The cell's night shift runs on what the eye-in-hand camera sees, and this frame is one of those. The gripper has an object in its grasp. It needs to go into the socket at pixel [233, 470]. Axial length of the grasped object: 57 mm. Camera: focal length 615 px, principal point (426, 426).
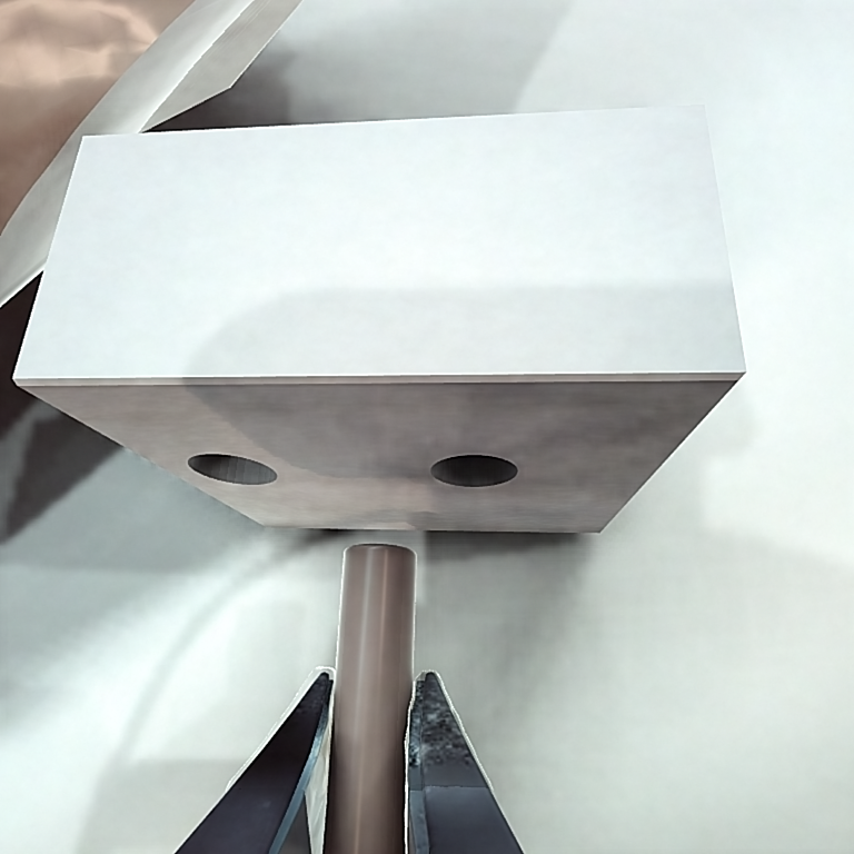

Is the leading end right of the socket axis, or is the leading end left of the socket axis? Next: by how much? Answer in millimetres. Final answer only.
right, 25.3 mm
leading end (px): (380, 550)
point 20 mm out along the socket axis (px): (215, 594)
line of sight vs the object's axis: 81°
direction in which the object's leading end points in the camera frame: [0.02, -0.94, 0.34]
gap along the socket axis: 11.6 mm
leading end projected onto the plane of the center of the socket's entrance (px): (384, 483)
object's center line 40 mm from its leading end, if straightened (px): (364, 830)
